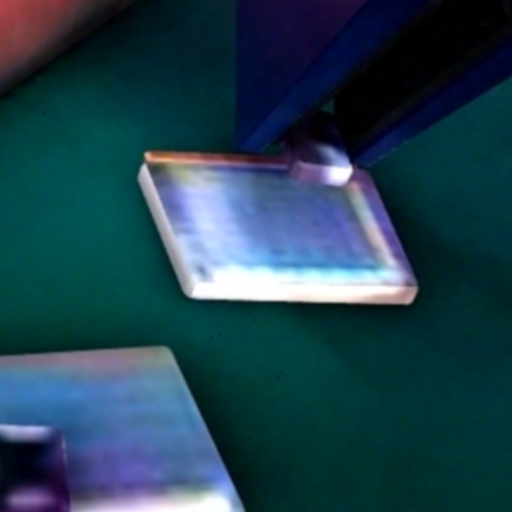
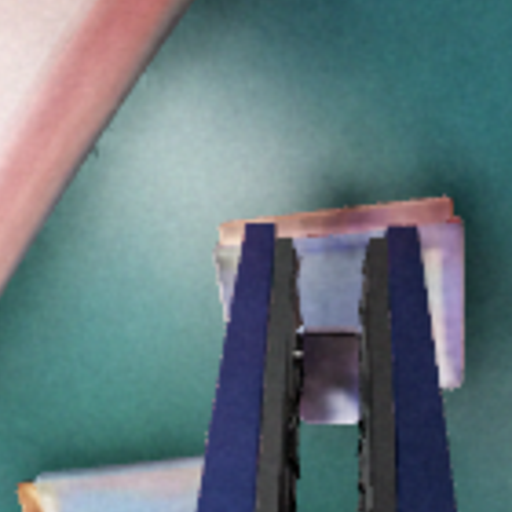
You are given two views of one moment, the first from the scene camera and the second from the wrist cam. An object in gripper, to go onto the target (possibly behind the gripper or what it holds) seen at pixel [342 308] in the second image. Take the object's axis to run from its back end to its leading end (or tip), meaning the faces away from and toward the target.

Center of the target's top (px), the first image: (282, 212)
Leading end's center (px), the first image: (310, 151)
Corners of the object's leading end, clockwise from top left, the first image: (272, 117), (328, 125), (348, 187), (290, 179)
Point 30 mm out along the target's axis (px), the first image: (348, 50)
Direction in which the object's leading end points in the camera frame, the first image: [-0.36, 0.72, 0.59]
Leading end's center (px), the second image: (330, 372)
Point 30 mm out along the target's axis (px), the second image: (343, 383)
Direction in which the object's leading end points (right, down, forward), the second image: [0.01, -0.29, 0.96]
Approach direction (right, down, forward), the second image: [0.01, -0.28, 0.96]
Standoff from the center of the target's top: 15 mm
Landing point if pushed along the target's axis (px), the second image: (331, 335)
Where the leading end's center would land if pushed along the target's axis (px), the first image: (277, 231)
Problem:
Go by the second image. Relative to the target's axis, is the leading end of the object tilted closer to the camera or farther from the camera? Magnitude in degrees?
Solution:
0°
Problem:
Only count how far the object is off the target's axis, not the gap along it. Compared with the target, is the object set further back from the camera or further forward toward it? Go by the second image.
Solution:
Further back
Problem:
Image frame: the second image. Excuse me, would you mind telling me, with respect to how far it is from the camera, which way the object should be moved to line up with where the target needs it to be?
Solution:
Nearer the camera
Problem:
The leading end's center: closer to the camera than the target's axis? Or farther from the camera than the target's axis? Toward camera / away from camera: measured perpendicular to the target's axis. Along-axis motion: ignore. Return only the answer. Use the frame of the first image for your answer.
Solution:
Closer
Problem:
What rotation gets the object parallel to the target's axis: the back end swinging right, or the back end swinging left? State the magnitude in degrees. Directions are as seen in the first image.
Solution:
0°
